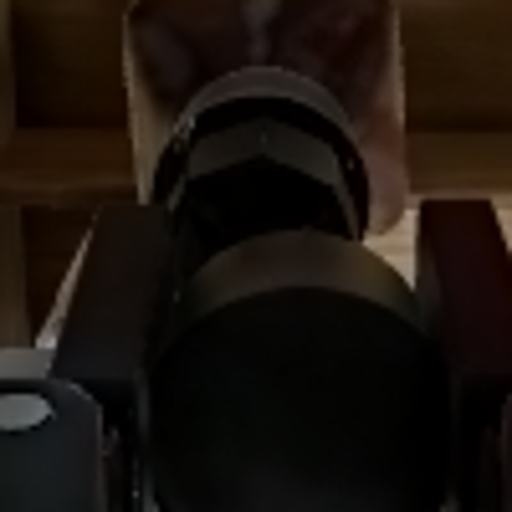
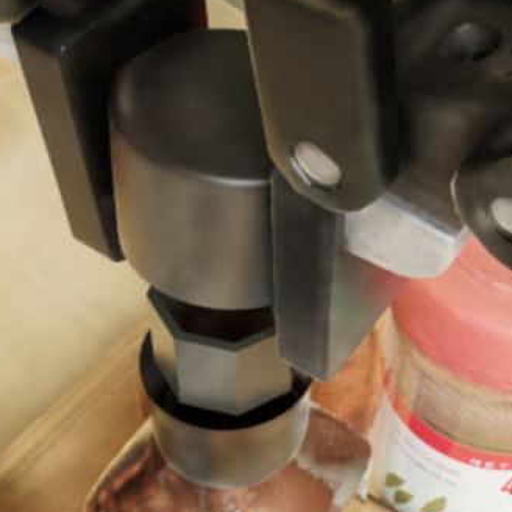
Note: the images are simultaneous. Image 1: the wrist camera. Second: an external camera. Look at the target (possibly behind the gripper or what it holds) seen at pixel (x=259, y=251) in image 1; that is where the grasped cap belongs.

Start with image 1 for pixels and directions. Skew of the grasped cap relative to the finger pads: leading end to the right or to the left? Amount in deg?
0°
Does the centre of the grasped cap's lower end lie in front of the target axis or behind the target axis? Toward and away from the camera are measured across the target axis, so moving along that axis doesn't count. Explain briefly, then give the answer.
Image 1: leading end at (297, 361), target at (259, 251)
Image 2: leading end at (231, 229), target at (229, 288)
Let g be the gap along the axis, d the offset away from image 1's camera, and s the offset to the right in image 1
s ≈ 4.2 mm
In image 1 it looks 10.3 mm out along the axis: 0.35 g + 0.93 d - 0.04 s = 10.3
In image 2 it looks 7.2 mm out along the axis: 0.62 g - 0.59 d - 0.52 s = 7.2
Solving: g = 19.0 mm, d = 4.1 mm
So: behind
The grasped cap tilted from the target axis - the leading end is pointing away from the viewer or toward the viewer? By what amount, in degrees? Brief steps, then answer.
If it were straight, the grasped cap would be seen about 25° from end-on
It's seen about 20° from end-on
Its back end leans 25 - 20 = 5° toward the viewer, so its leading end points away from the viewer
So: away, 5°
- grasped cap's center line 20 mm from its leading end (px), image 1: (299, 445)
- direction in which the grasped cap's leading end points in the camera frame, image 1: [-0.01, -0.10, 1.00]
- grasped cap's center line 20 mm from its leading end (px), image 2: (239, 98)
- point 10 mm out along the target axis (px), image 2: (227, 240)
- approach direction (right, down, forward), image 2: [-0.18, 0.63, 0.75]
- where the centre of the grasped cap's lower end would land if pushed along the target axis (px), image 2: (234, 321)
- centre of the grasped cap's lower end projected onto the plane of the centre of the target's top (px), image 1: (297, 287)
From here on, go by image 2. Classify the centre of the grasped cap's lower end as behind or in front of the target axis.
in front
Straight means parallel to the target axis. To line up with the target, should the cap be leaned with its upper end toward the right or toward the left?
Its upper end should be leaned toward the left.
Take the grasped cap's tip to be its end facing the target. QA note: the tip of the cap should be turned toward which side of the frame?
Right
